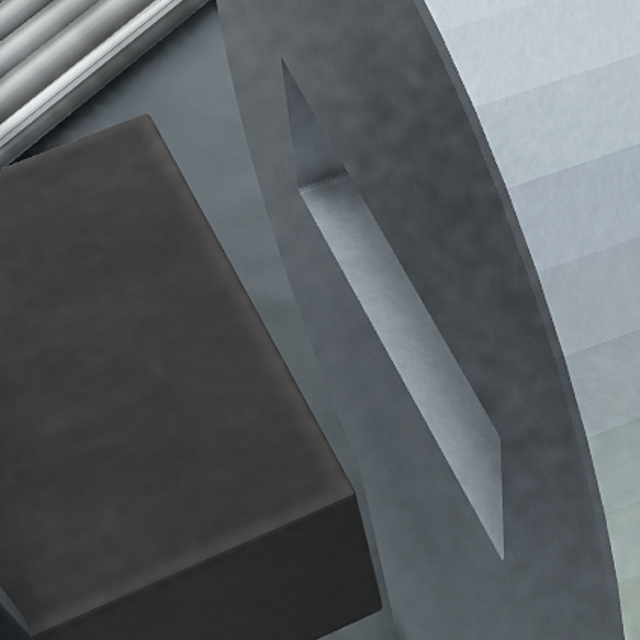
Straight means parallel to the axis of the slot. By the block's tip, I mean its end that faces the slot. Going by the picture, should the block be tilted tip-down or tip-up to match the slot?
tip-down
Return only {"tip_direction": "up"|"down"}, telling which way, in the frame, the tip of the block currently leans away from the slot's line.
{"tip_direction": "up"}
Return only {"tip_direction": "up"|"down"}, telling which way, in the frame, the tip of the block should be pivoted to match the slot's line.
{"tip_direction": "down"}
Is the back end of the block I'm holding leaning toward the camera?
No.
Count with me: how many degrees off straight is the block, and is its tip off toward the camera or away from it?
2 degrees, toward the camera.
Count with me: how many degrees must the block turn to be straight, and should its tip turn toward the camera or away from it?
2 degrees, away from the camera.
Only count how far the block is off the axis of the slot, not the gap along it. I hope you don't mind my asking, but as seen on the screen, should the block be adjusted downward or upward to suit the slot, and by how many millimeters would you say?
Upward, 1 mm
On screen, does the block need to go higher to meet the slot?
Yes
